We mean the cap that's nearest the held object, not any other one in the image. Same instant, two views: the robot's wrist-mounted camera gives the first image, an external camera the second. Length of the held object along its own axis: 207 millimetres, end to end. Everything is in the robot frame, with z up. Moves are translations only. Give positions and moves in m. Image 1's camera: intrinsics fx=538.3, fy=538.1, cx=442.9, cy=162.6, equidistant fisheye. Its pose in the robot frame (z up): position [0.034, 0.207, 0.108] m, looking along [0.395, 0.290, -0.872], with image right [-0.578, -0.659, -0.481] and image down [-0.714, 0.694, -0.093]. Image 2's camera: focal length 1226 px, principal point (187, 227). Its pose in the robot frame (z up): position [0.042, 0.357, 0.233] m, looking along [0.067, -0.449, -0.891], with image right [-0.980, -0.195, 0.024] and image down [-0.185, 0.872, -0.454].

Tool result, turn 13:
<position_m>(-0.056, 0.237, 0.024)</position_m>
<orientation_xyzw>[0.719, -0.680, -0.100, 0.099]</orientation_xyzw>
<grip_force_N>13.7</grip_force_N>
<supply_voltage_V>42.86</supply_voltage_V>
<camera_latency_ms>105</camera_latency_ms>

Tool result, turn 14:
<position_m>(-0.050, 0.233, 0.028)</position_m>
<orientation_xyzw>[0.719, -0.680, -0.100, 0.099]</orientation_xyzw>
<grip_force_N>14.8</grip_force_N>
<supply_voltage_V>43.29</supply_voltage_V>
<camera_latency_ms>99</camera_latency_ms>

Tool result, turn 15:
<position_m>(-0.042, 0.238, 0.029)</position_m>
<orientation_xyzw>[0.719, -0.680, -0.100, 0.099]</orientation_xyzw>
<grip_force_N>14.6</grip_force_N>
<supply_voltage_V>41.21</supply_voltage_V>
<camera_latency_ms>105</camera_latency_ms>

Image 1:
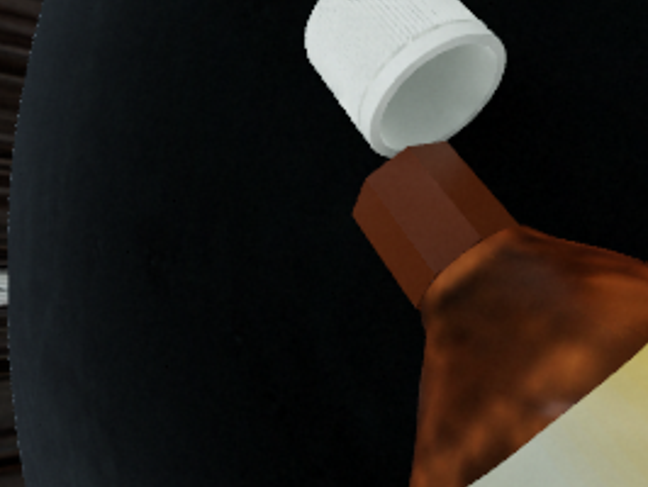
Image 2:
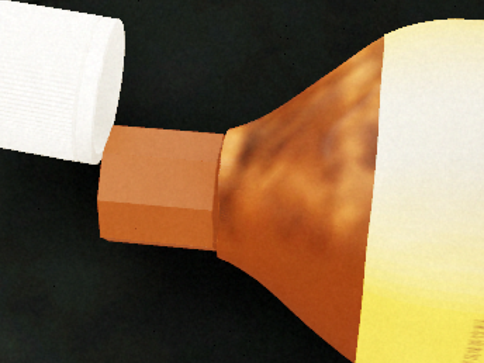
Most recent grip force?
14.6 N
